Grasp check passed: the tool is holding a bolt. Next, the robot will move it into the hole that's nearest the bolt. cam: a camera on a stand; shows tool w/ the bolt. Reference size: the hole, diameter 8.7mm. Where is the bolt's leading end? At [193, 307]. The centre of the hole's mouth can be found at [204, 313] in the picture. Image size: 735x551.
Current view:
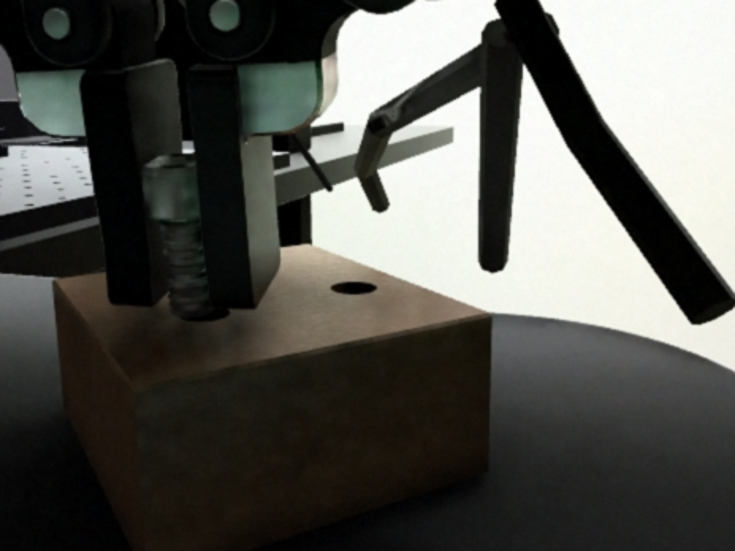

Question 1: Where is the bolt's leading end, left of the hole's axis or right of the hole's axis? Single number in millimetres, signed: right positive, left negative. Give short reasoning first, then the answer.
Lower end at [193, 307], hole at [204, 313]
Gap along the axis ≈ 2.6 mm
Pushed straight in, it lands at [193, 322]
Its miss has a component of 11.4 px left
Scale that way ≈ 5.97 px/mm
Offset = 11.4 / 5.97 = 1.9 mm
Answer: -1.9
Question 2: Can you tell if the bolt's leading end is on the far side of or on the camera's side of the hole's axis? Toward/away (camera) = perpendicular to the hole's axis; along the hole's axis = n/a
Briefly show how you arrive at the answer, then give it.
Lower end at [193, 307], hole at [204, 313]
Gap along the axis ≈ 2.6 mm
Pushed straight in, it lands at [193, 322]
Its miss has a component of 8.4 px towards the camera
Scale that way ≈ 1.84 px/mm
Offset = 8.4 / 1.84 = 4.6 mm
Answer: Camera's side
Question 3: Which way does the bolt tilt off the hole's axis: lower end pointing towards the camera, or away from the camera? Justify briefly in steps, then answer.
If it were straight, the bolt would be seen about 73° from end-on
It's seen about 67° from end-on
Its top leans 73 - 67 = 6° towards the camera, so its lower end points away from the camera
Answer: Away
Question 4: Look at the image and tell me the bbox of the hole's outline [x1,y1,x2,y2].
[179, 306, 230, 322]
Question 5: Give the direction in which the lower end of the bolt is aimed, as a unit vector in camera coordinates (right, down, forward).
[0.06, 0.95, 0.29]
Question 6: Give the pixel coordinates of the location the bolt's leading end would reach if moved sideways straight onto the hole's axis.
[204, 299]
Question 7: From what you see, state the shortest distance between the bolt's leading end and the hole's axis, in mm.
4.9
